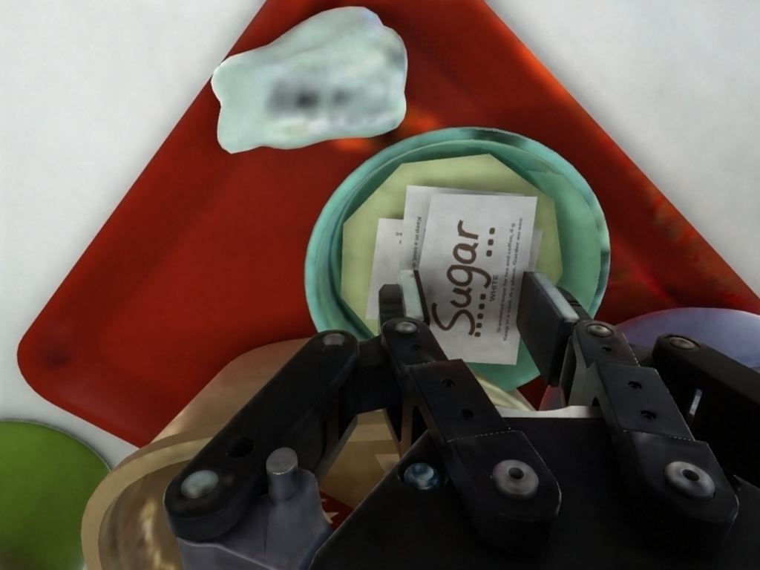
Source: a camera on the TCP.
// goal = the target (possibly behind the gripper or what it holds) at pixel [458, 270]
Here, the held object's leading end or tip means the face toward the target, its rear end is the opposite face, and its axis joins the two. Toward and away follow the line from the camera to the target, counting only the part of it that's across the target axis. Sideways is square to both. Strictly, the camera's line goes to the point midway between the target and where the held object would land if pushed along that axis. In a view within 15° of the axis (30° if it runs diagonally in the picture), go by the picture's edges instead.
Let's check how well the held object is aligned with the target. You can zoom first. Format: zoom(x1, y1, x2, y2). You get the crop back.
zoom(350, 180, 630, 460)
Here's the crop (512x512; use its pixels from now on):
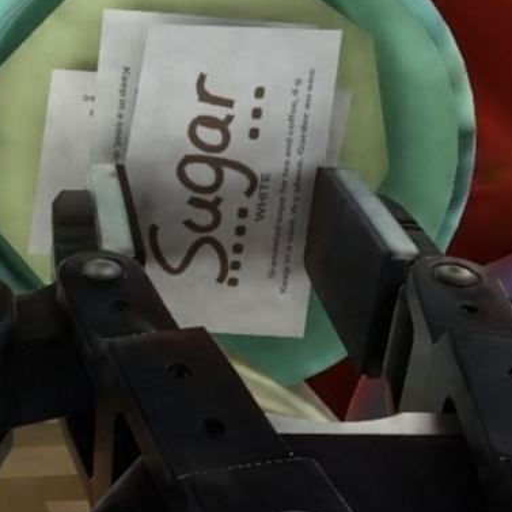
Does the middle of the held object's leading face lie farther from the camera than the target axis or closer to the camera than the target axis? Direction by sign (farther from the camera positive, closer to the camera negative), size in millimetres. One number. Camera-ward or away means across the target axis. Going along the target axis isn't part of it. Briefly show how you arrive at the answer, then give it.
Leading end at [220, 193], target at [197, 164]
Gap along the axis ≈ 11.4 mm
Pushed straight on, it lands at [209, 167]
Its miss has a component of 7.2 px farther from the camera
Scale that way ≈ 4.45 px/mm
Offset = 7.2 / 4.45 = 1.6 mm
=> 1.6
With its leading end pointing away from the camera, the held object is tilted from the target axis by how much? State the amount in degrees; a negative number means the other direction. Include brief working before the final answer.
Leading end at [220, 193]
10 mm back along its center line: [230, 219]
If it were straight, that would be at [230, 219]
The difference has a component of 0.3 px farther from the camera
At about 4.82 px/mm, that's 0.3 / 4.82 = 0.1 mm
Its rear end leans asin(0.1 / 10) = 1° that way, so its leading end points closer to the camera
=> -1
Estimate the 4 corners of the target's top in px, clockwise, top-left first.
[127, 48], [295, 54], [258, 267], [109, 263]
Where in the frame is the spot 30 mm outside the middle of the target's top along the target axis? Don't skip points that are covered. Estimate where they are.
[226, 240]
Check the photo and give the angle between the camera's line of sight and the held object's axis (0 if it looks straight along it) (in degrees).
30 deg
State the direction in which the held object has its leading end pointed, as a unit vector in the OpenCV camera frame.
[-0.02, -0.46, 0.89]
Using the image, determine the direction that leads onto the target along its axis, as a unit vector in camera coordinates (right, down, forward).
[-0.02, -0.45, 0.89]
